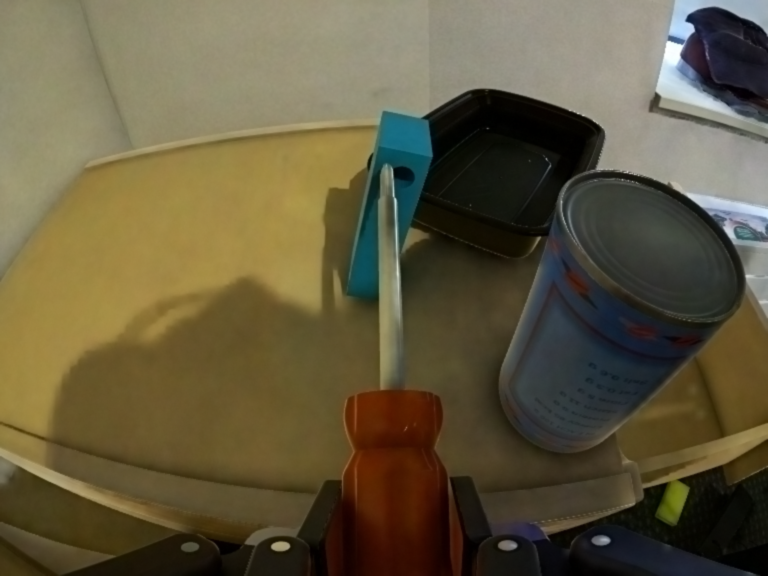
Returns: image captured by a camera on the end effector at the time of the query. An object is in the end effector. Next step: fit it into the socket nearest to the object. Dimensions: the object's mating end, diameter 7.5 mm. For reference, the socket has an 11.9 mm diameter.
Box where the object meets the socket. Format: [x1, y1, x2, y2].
[300, 80, 430, 210]
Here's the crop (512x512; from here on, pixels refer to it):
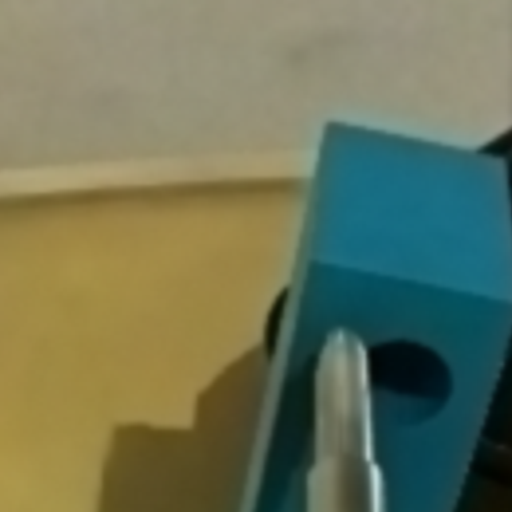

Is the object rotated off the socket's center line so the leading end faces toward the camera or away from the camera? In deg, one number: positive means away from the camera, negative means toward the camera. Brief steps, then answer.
Leading end at [340, 329]
20 mm back along its center line: [344, 462]
If it were straight, that would be at [332, 431]
The difference has a component of 33.5 px away from the camera
At about 8.14 px/mm, that's 33.5 / 8.14 = 4.1 mm
Its tail end leans asin(4.1 / 20) = 12° that way, so its leading end points toward the camera
=> -12

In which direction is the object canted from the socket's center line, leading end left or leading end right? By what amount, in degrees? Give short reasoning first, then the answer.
Leading end at [340, 329]
20 mm back along its center line: [344, 462]
If it were straight, that would be at [332, 431]
The difference has a component of 12.4 px right
At about 10.03 px/mm, that's 12.4 / 10.03 = 1.2 mm
Its tail end leans asin(1.2 / 20) = 3° that way, so its leading end points left
=> 3° left

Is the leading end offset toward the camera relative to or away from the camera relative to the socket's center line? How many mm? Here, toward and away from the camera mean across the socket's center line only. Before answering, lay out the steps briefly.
Leading end at [340, 329], socket at [400, 384]
Gap along the axis ≈ 3.8 mm
Pushed straight in, it lands at [341, 312]
Its miss has a component of 69.1 px toward the camera
Scale that way ≈ 7.47 px/mm
Offset = 69.1 / 7.47 = 9.3 mm
=> 9.3 mm toward

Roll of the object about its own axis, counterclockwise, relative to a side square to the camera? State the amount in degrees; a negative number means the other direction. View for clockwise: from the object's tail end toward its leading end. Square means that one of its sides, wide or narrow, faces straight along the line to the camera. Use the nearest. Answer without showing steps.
-18
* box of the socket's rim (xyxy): [349, 340, 452, 426]
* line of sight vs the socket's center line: 33°
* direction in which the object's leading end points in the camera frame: [-0.02, -0.87, 0.49]
